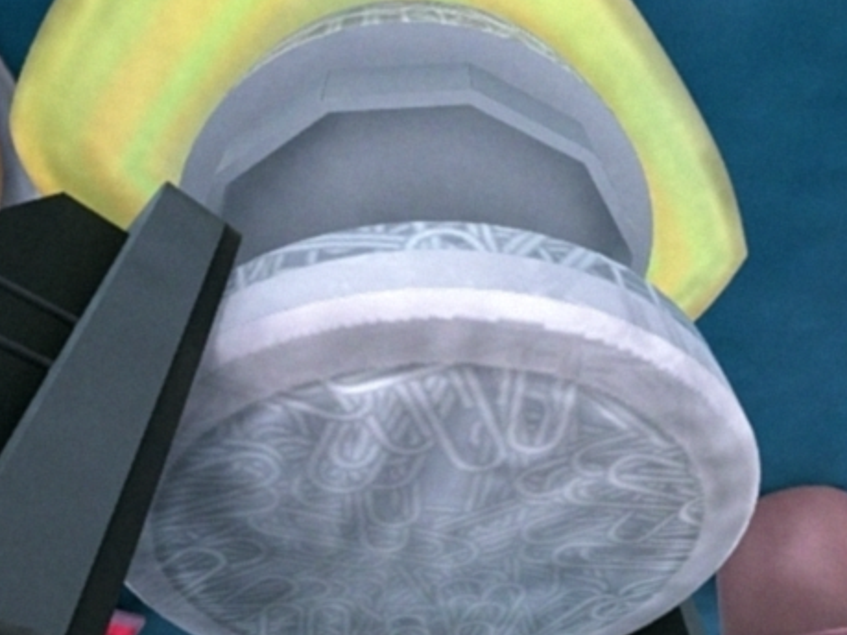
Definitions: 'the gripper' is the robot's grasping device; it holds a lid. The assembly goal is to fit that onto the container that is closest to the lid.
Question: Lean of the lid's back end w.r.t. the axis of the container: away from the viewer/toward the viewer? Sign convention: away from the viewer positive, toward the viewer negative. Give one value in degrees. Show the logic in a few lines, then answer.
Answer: If it were straight, the lid would be seen about 53° from end-on
It's seen about 52° from end-on
Its back end leans 53 - 52 = 1° toward the viewer, so its leading end points away from the viewer
Answer: -1

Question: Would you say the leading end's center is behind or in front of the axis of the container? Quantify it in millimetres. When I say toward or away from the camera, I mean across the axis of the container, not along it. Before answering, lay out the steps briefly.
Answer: Leading end at (431, 476), container at (420, 314)
Gap along the axis ≈ 20.9 mm
Pushed straight on, it lands at (428, 347)
Its miss has a component of 33.9 px away from the viewer
Scale that way ≈ 5.93 px/mm
Offset = 33.9 / 5.93 = 5.7 mm
Answer: behind, 5.7 mm

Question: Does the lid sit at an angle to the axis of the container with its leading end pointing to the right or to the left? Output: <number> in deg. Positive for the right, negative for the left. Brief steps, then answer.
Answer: Leading end at (431, 476)
10 mm back along its center line: (434, 559)
If it were straight, that would be at (433, 560)
The difference has a component of 1.1 px to the right
At about 10.32 px/mm, that's 1.1 / 10.32 = 0.1 mm
Its back end leans asin(0.1 / 10) = 1° that way, so its leading end points to the left
Answer: -1

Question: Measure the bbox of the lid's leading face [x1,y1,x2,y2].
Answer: [120, 222, 722, 613]

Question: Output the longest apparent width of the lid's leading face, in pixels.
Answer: 603 px

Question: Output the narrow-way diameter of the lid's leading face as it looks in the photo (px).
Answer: 388 px

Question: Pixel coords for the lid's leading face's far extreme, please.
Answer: (432, 612)

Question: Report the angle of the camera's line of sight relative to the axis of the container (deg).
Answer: 39°

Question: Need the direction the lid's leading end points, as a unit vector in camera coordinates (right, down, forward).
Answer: [-0.06, -0.68, 0.73]

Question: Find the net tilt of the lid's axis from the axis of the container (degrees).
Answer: 1°
